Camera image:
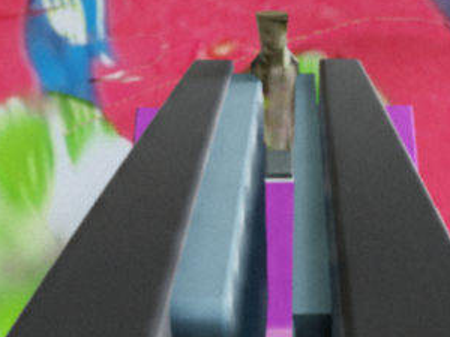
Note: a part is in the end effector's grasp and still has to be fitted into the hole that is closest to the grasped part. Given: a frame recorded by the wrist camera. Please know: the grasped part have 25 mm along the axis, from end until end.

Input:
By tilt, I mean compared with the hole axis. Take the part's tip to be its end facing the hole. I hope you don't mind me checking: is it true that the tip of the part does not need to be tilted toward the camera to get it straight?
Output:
Yes
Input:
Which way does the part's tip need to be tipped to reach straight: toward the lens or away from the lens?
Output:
Away from the lens, by 2°.
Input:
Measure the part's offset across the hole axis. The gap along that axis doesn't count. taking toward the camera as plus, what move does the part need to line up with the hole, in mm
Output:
-4.2 mm
